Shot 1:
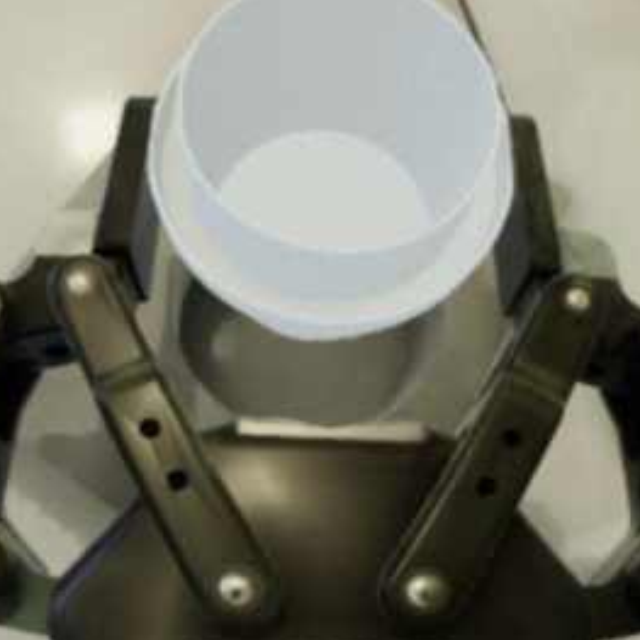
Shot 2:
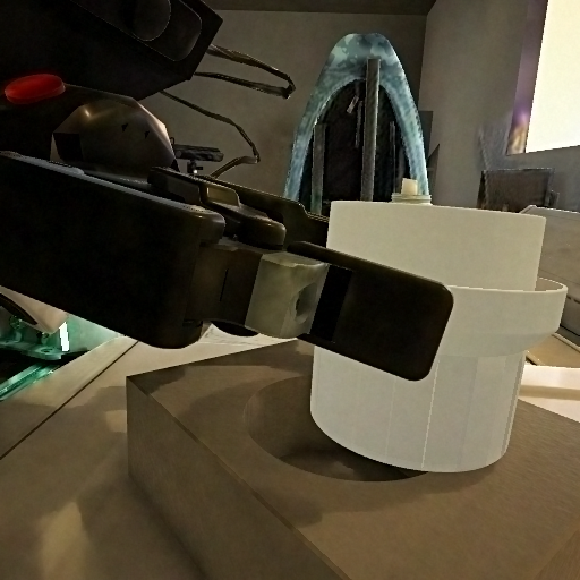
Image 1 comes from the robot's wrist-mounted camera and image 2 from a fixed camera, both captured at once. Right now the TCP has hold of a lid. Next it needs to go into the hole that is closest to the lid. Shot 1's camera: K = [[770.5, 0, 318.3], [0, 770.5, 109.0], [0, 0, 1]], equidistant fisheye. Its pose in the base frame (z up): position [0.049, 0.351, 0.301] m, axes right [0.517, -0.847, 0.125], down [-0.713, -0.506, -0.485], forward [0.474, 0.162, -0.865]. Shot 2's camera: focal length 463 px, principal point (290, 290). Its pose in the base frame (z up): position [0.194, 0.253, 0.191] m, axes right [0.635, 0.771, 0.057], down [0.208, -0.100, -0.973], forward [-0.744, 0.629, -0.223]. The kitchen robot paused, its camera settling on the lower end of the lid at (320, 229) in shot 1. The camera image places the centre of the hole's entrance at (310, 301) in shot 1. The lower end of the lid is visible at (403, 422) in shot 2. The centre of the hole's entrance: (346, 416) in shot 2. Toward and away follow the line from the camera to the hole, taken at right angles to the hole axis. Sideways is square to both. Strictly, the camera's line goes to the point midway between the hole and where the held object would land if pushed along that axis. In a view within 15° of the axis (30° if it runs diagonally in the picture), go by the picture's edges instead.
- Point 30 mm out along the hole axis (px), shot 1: (327, 264)
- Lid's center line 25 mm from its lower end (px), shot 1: (326, 188)
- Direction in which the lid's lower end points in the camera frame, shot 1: [-0.06, 0.50, 0.87]
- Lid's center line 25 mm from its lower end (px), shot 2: (414, 344)
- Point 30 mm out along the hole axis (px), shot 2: (355, 328)
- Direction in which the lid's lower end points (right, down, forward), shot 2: [-0.09, 0.98, 0.16]
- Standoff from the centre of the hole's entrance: 0.31 cm
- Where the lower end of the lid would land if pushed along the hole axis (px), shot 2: (402, 431)
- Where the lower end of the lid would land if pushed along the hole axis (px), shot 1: (318, 233)

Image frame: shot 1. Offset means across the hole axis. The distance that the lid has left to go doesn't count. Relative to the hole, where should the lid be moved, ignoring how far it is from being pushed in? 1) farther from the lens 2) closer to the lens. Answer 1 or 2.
2

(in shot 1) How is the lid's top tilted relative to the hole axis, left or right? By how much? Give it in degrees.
4° left

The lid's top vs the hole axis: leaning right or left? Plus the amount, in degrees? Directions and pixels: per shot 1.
4° left

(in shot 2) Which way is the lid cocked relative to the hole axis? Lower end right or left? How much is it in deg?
1° left
